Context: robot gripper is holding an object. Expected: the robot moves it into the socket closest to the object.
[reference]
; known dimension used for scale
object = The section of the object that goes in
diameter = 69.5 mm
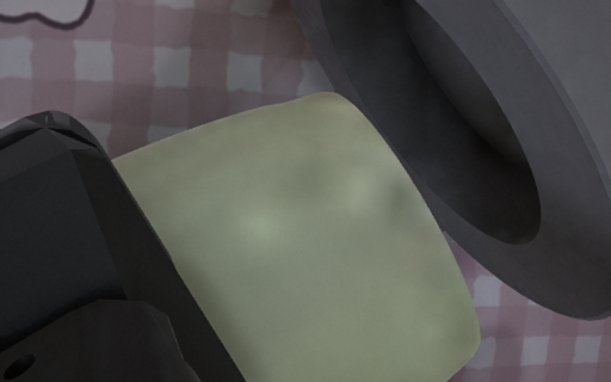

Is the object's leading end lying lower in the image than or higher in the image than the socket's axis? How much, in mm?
Lower, 16.2 mm
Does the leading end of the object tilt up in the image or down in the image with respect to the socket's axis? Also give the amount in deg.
Down, 7 degrees
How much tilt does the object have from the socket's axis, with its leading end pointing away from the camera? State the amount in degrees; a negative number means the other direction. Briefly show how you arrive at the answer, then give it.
If it were straight, the object would be seen about 78° from end-on
It's seen about 79° from end-on
Its tail end leans 79 - 78 = 1° farther from the camera, so its leading end points closer to the camera
Final answer: -1
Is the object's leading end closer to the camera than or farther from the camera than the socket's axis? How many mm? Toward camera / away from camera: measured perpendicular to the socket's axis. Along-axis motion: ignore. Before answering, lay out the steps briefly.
Leading end at [400, 219], socket at [419, 109]
Gap along the axis ≈ 18.3 mm
Pushed straight in, it lands at [469, 167]
Its miss has a component of 4.5 px closer to the camera
Scale that way ≈ 1.5 px/mm
Offset = 4.5 / 1.5 = 3.0 mm
Final answer: Closer, 3.0 mm
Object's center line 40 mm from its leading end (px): [228, 315]
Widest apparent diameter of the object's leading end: 298 px
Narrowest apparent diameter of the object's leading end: 56 px
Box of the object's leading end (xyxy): [328, 89, 484, 349]
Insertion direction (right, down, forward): [0.80, -0.58, 0.12]
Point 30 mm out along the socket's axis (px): [307, 190]
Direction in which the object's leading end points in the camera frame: [0.87, -0.48, 0.09]
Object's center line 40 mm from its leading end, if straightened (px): [242, 337]
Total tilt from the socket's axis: 7 degrees
